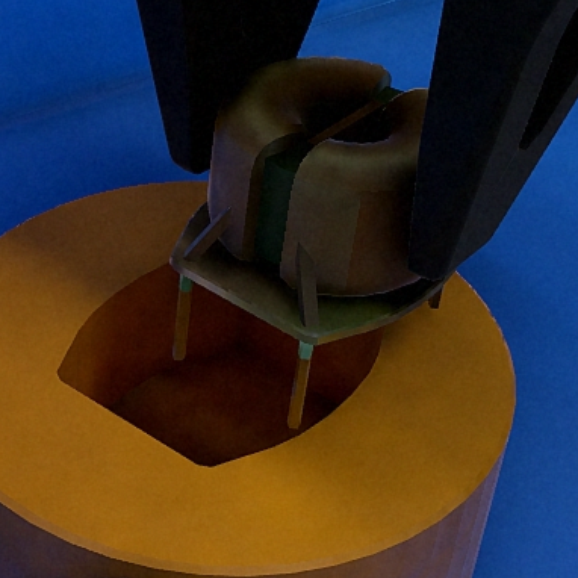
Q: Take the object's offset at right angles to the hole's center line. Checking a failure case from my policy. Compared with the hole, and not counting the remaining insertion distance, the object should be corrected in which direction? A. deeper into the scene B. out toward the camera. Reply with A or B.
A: B
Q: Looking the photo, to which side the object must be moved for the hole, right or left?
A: Left
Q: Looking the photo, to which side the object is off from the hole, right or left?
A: Right
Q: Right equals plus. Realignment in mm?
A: -8.9 mm
